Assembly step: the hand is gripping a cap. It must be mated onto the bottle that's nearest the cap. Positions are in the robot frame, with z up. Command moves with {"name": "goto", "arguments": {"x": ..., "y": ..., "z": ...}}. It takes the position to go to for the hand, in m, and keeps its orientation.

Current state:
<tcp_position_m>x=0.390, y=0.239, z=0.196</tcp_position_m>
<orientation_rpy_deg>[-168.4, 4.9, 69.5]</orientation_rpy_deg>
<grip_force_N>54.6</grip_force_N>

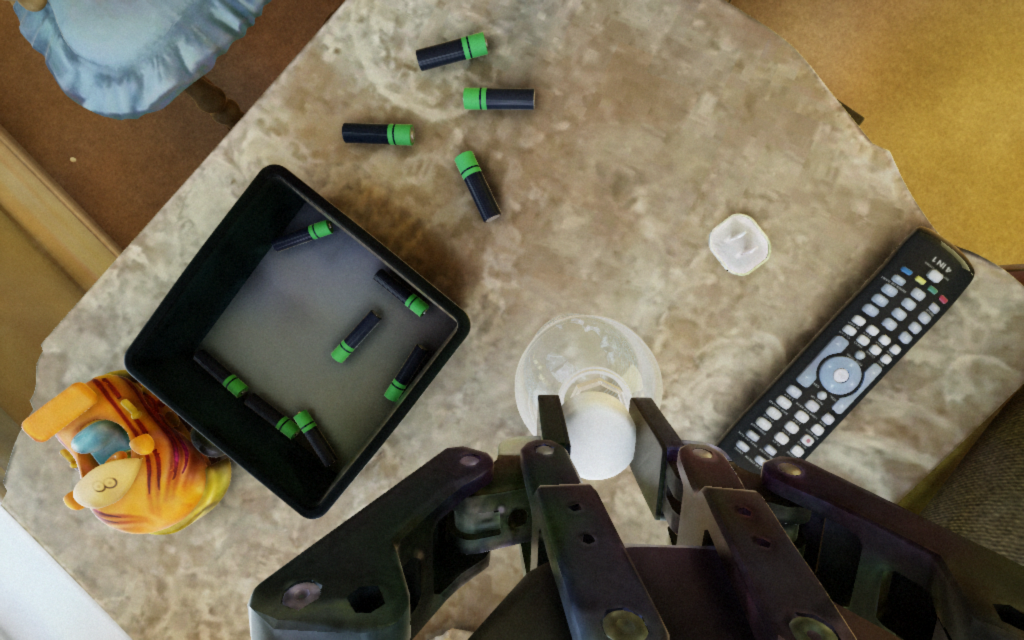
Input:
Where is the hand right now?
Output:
x=0.390, y=0.239, z=0.196
